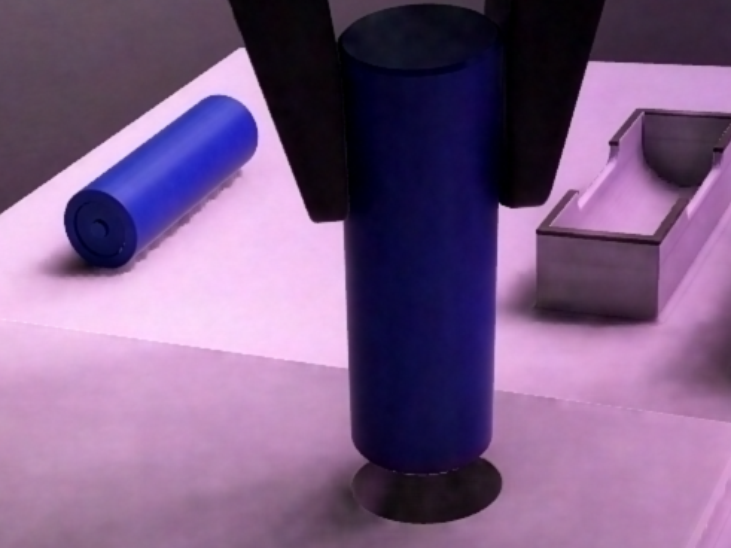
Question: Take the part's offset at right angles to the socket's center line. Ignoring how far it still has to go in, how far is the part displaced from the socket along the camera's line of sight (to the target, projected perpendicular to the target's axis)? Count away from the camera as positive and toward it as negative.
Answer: +2.4 mm
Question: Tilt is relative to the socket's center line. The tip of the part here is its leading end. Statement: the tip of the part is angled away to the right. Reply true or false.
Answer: false
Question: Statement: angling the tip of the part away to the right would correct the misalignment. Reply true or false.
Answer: true
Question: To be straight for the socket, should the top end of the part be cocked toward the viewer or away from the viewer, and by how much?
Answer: Away from the viewer, 7.9°
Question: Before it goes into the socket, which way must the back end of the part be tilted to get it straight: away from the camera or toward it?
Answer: The back end must be tilted 7.9° away from the camera.
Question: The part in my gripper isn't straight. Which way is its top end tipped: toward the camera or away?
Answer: Toward the camera.
